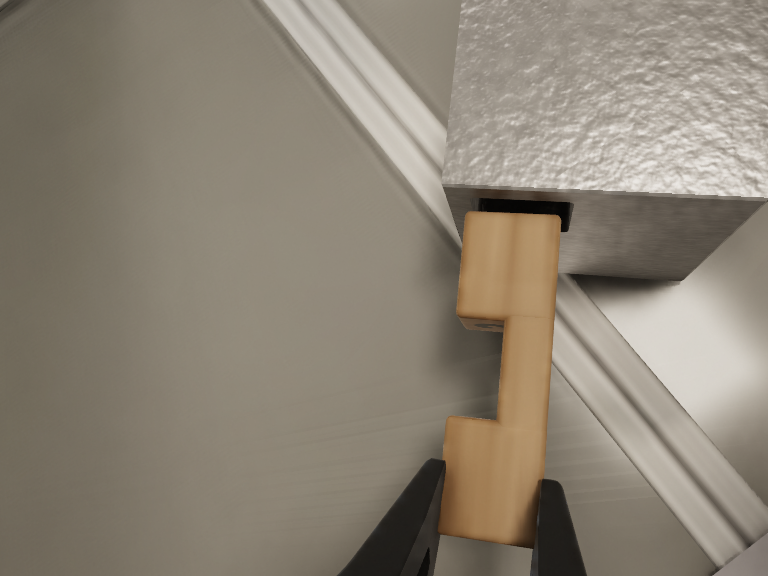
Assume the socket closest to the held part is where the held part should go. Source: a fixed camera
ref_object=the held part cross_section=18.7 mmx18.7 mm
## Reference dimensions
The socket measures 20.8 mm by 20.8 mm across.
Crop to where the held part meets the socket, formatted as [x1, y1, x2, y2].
[340, 130, 760, 550]
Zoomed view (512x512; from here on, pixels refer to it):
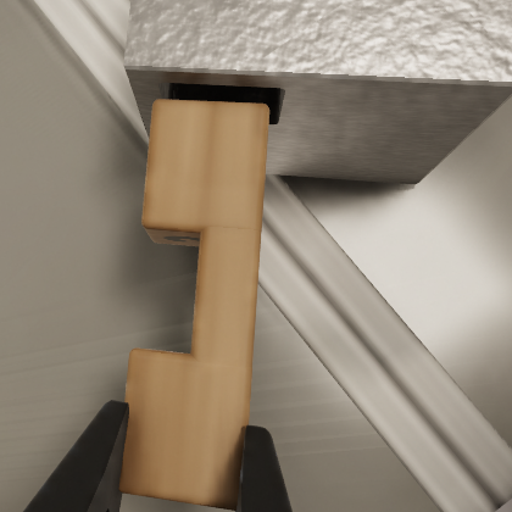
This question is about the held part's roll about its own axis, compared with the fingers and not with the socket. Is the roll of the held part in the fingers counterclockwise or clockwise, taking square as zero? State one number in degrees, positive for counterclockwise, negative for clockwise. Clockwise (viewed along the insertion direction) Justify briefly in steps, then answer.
Across its leading end, its midline runs from (157, 113) to (267, 118)
Square in the fingers, that would run from (157, 113) to (267, 118)
So it's rolled about 0°
Final answer: 0
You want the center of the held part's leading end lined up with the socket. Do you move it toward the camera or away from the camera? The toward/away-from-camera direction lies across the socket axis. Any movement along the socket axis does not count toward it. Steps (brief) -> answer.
Leading end at (211, 116), socket at (221, 104)
Gap along the axis ≈ 3.6 mm
Pushed straight in, it lands at (213, 96)
Its miss has a component of 8.0 px toward the camera
Scale that way ≈ 1.79 px/mm
Offset = 8.0 / 1.79 = 4.5 mm
Final answer: Away
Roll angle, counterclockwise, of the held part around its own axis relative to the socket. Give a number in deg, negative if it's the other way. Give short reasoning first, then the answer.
Across its leading end, its midline runs from (157, 113) to (267, 118)
Matched to the socket, that would run from (157, 113) to (267, 118)
So it's rolled about 0°
Final answer: 0
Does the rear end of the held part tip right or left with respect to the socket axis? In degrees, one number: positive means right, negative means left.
1
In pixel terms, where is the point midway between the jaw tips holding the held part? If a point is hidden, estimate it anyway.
(185, 437)
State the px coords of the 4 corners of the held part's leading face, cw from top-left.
(152, 96), (270, 101), (265, 133), (161, 128)
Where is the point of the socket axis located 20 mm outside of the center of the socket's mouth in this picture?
(211, 215)
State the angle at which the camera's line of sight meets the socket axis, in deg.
72
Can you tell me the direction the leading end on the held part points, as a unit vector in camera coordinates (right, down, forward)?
[0.11, -0.98, 0.18]
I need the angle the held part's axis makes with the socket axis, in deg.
1
